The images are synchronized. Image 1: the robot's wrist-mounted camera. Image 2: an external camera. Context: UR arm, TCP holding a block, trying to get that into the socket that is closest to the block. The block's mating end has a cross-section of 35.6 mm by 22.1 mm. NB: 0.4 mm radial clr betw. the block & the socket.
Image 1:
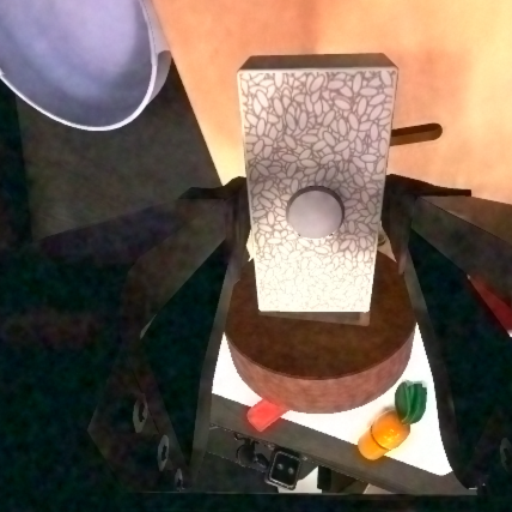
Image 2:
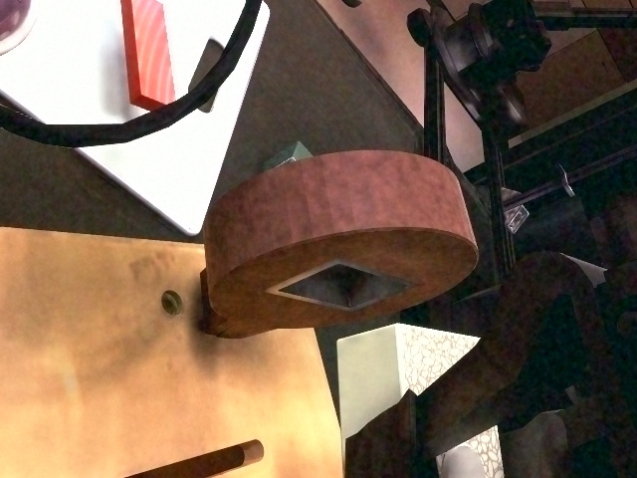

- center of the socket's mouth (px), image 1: (317, 295)
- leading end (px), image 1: (313, 291)
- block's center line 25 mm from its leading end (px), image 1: (314, 226)
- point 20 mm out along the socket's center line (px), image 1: (315, 258)
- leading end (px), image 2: (411, 338)
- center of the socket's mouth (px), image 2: (345, 287)
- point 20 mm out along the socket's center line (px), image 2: (357, 352)
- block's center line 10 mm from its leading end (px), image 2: (415, 376)
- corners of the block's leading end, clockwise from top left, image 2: (334, 339), (397, 321), (485, 337), (423, 351)
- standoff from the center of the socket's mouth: 21.9 mm
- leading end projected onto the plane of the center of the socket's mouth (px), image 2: (395, 263)
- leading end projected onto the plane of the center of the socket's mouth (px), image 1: (316, 333)
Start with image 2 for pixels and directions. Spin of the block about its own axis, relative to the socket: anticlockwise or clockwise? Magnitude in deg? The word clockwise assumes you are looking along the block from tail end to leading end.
10 degrees anticlockwise
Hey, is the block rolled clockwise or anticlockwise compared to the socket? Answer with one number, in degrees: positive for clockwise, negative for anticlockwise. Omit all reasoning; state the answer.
-10
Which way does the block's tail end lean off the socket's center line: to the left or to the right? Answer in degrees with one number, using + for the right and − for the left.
-7
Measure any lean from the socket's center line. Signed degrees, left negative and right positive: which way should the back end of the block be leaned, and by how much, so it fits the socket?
+7°
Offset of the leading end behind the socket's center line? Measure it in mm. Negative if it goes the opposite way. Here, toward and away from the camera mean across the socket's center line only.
-13.0
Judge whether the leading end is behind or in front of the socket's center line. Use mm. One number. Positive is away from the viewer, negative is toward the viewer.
-13.0
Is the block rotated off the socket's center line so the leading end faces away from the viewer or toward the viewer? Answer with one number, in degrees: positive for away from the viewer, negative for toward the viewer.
-2
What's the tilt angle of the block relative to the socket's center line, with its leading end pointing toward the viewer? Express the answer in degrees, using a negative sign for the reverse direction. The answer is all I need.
+2
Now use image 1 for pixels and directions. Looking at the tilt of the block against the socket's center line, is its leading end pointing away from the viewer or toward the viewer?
toward
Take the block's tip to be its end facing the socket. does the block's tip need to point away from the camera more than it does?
yes
